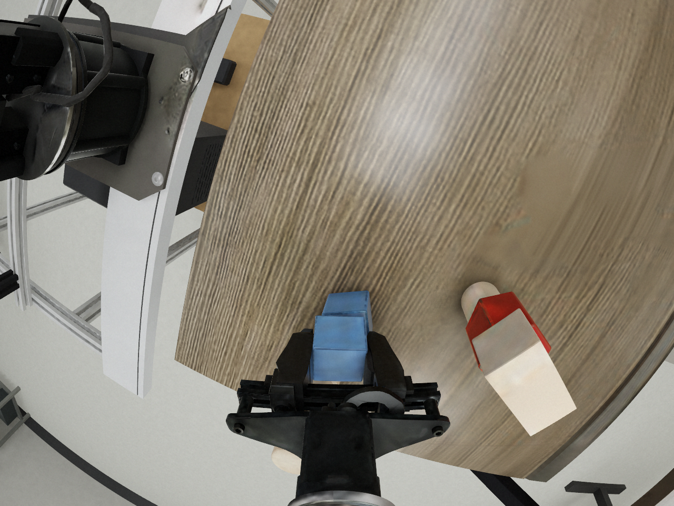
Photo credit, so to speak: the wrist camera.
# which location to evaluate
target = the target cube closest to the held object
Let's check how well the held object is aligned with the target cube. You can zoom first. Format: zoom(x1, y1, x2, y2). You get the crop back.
zoom(290, 270, 390, 370)
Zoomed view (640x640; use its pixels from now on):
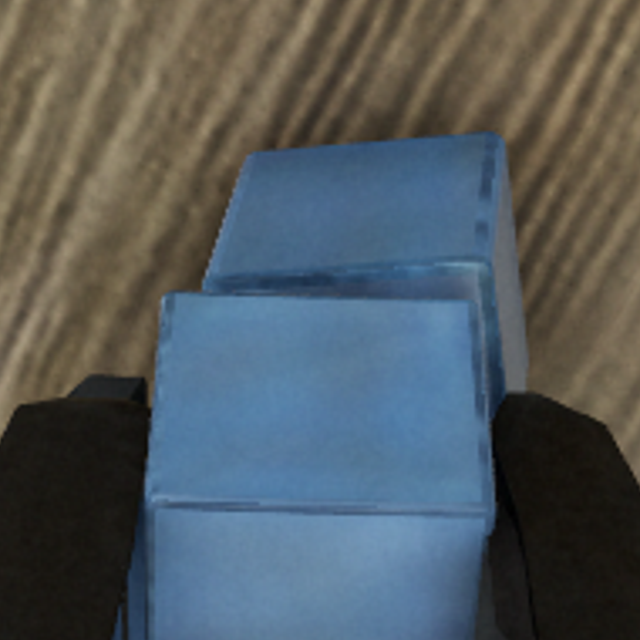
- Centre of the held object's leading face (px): [313, 404]
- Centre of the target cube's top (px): [363, 402]
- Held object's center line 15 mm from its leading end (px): [313, 519]
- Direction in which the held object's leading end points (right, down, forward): [0.01, -0.53, 0.85]
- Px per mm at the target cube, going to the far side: 8.2
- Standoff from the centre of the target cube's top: 7 mm
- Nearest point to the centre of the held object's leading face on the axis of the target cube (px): [355, 442]
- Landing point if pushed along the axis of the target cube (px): [322, 364]
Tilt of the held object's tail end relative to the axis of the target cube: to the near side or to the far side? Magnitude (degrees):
10.4° to the far side
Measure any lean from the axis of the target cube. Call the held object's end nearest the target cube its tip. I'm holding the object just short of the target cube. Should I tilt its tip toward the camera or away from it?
Away from the camera.
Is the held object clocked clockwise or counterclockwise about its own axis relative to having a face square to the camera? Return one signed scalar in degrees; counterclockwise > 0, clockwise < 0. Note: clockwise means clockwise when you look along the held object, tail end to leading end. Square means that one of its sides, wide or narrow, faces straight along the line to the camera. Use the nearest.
-2.6
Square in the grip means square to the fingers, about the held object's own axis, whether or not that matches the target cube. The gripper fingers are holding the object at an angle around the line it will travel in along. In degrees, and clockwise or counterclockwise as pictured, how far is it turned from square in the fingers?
1.7 degrees, clockwise
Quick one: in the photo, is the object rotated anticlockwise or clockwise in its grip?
It's rotated clockwise in its grip.
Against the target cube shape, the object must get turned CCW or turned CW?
CCW
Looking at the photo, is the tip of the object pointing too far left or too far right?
It's pointing too far left.
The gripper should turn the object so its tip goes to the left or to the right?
So the tip goes to the right.
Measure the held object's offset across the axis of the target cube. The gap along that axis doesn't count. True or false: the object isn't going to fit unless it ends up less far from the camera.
False
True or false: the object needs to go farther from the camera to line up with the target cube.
True
